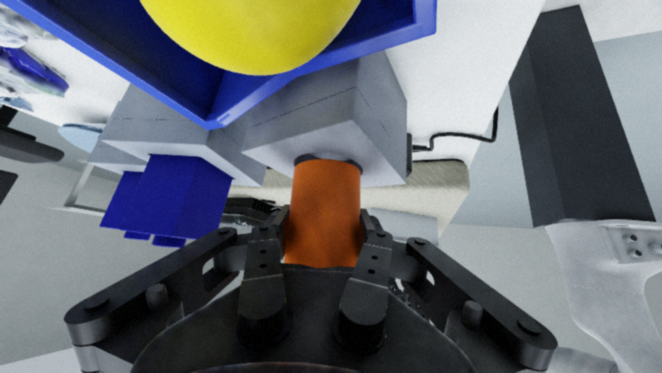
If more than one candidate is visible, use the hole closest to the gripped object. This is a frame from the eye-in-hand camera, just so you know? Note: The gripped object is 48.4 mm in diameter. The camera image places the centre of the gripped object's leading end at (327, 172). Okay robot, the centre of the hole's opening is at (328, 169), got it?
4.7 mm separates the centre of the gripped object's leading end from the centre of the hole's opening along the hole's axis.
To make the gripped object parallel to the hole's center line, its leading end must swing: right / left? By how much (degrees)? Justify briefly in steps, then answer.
Leading end at (327, 172)
50 mm back along its center line: (323, 243)
If it were straight, that would be at (317, 242)
The difference has a component of 5.5 px right
At about 1.51 px/mm, that's 5.5 / 1.51 = 3.6 mm
Its tail end leans asin(3.6 / 50) = 4° that way, so its leading end points left
So: right, 4°
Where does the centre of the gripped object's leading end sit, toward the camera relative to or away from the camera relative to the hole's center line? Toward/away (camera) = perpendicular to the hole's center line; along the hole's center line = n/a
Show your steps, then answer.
Leading end at (327, 172), hole at (328, 169)
Gap along the axis ≈ 4.7 mm
Pushed straight in, it lands at (328, 166)
Its miss has a component of 2.5 px toward the camera
Scale that way ≈ 0.52 px/mm
Offset = 2.5 / 0.52 = 4.8 mm
So: toward
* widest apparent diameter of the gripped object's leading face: 67 px
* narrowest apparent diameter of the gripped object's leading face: 24 px
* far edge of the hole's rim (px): (326, 180)
